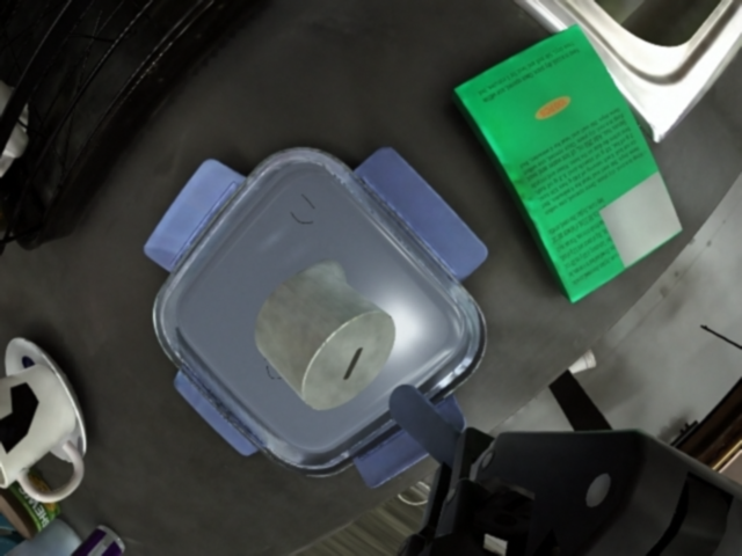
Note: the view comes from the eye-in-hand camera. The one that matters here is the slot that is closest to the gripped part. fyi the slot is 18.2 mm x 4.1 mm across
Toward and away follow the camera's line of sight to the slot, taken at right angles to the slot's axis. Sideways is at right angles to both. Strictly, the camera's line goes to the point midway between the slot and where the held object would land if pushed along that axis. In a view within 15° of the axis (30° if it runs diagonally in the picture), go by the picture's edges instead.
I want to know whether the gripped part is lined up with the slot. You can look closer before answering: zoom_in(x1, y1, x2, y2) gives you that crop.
zoom_in(320, 300, 480, 460)
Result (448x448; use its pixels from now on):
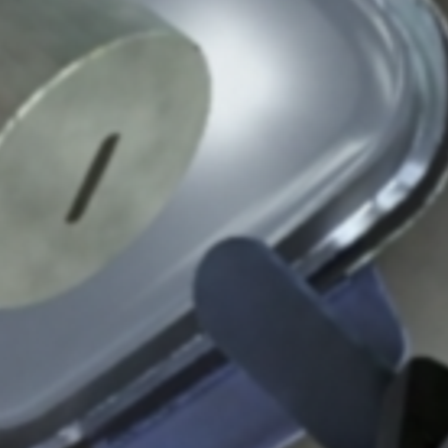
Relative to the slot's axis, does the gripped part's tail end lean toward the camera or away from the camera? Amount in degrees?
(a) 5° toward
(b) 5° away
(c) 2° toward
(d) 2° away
a
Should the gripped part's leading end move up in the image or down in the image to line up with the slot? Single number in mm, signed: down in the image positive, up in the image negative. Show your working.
Leading end at [204, 259], slot at [92, 179]
Gap along the axis ≈ 25.2 mm
Pushed straight in, it lands at [95, 164]
Its miss has a component of 13.0 px up in the image
Scale that way ≈ 6.11 px/mm
Offset = 13.0 / 6.11 = 2.1 mm
=> 2.1
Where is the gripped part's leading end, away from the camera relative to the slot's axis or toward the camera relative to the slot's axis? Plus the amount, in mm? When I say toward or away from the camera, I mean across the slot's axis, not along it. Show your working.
Leading end at [204, 259], slot at [92, 179]
Gap along the axis ≈ 25.2 mm
Pushed straight in, it lands at [95, 164]
Its miss has a component of 7.5 px toward the camera
Scale that way ≈ 3.02 px/mm
Offset = 7.5 / 3.02 = 2.5 mm
=> Toward, 2.5 mm
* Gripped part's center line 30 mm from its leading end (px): [343, 389]
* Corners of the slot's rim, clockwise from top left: [106, 134], [122, 133], [79, 221], [62, 224]
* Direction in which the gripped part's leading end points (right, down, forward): [-0.61, -0.45, 0.65]
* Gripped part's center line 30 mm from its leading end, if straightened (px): [354, 383]
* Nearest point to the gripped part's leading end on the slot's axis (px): [200, 273]
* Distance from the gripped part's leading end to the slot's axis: 3.3 mm
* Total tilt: 6°
